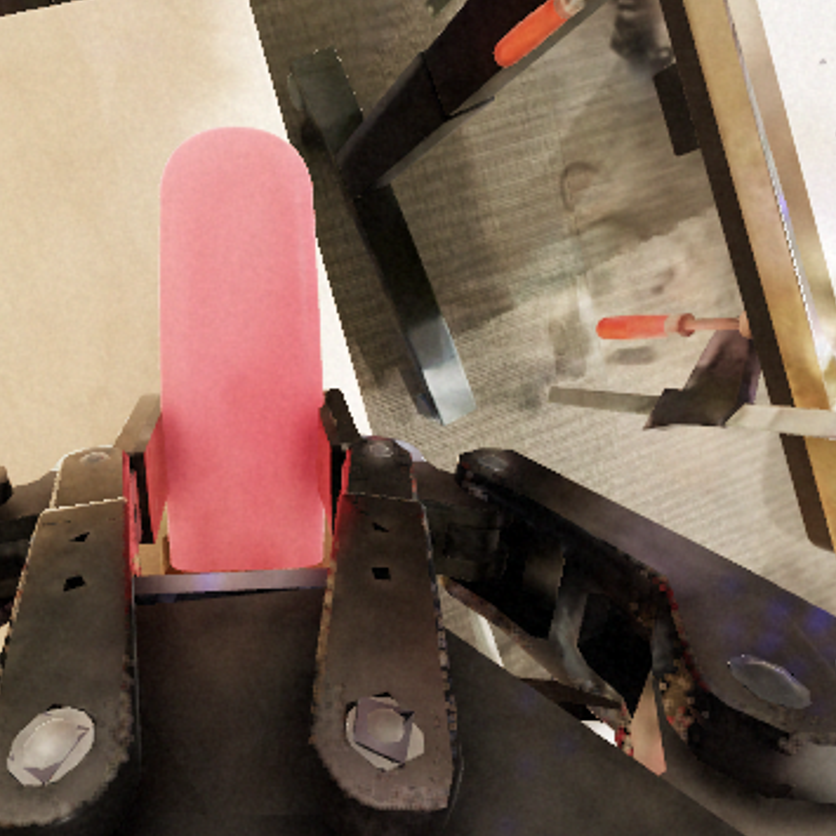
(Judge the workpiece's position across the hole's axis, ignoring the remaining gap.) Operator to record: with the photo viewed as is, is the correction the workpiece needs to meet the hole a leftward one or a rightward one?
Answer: Leftward
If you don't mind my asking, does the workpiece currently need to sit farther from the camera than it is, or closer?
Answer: farther
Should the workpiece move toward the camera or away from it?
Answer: away
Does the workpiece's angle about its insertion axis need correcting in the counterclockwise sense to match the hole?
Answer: Yes.
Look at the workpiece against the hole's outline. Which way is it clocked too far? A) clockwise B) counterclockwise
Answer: A
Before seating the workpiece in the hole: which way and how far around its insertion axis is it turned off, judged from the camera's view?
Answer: clockwise 8°
